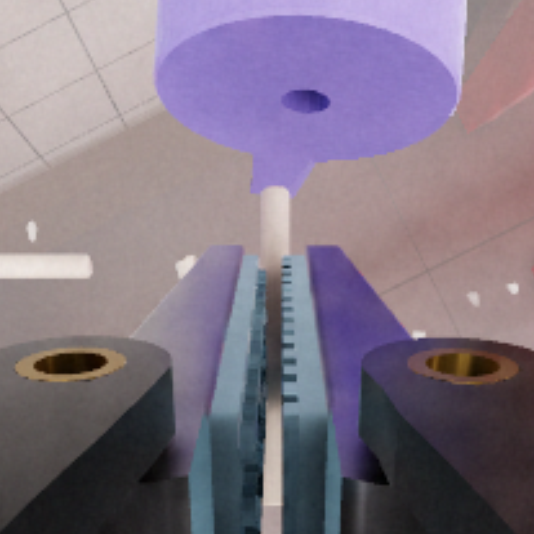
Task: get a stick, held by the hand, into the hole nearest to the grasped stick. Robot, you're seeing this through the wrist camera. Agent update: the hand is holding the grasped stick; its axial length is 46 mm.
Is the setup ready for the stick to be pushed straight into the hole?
No. Tilt the stick's rear end 3° left, pivoting on its leading end. Move the stick 3.6 mm right and 3.8 mm toward the camera. Then slide it straight in.
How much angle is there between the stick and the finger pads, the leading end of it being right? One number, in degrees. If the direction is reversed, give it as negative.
0
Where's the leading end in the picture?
[275, 189]
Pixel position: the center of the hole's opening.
[305, 101]
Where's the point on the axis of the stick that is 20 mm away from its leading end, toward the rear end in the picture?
[274, 326]
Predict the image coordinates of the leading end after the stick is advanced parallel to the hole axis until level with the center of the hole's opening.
[280, 112]
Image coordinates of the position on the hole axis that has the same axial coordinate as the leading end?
[300, 181]
